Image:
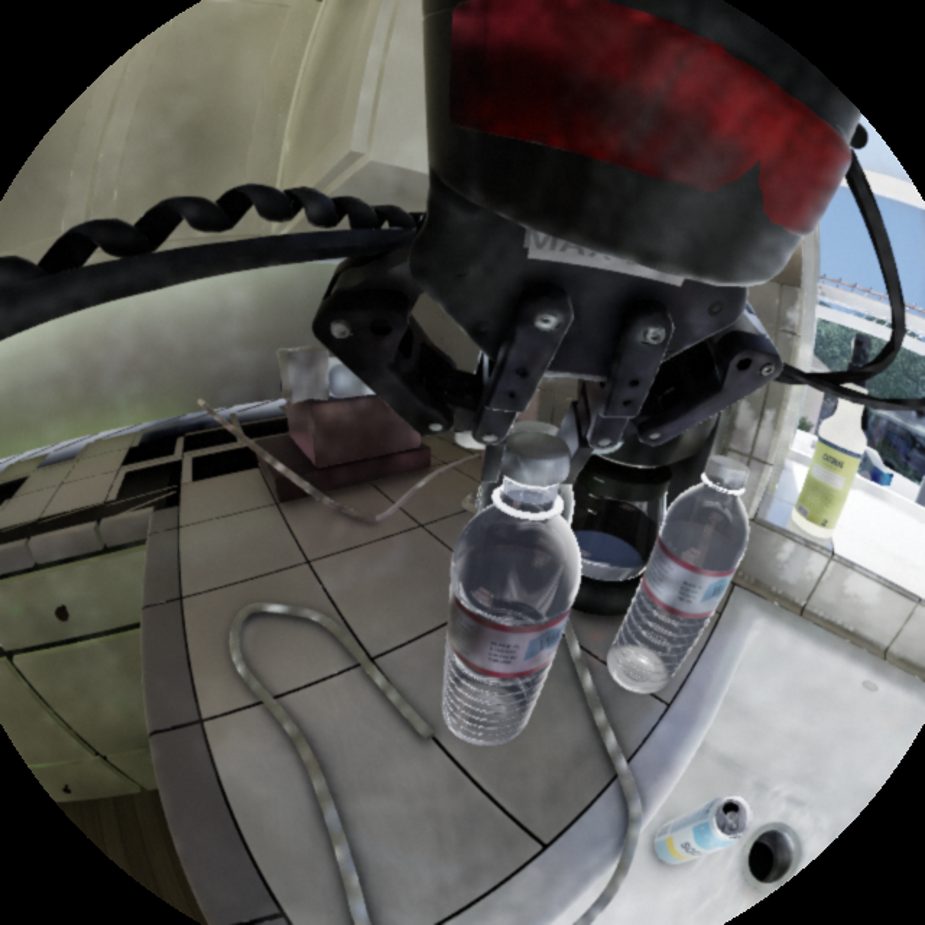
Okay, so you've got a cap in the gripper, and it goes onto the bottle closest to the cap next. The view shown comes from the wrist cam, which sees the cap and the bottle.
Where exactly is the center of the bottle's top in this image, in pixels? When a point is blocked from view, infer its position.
[531, 476]
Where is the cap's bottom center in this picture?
[533, 468]
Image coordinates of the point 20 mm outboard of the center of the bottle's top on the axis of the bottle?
[538, 431]
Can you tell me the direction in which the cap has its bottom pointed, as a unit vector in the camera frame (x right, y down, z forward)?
[-0.04, 0.88, 0.46]
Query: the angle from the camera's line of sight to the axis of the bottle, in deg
67
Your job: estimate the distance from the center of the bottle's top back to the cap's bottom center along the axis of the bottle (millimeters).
4.0
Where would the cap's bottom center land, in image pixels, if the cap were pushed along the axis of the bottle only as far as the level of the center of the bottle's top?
[531, 477]
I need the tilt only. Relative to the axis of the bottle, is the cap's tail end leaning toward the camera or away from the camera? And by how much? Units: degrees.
6 degrees toward
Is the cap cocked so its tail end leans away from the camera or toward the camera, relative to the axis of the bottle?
Toward
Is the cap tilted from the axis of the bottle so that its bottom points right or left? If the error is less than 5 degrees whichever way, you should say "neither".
neither
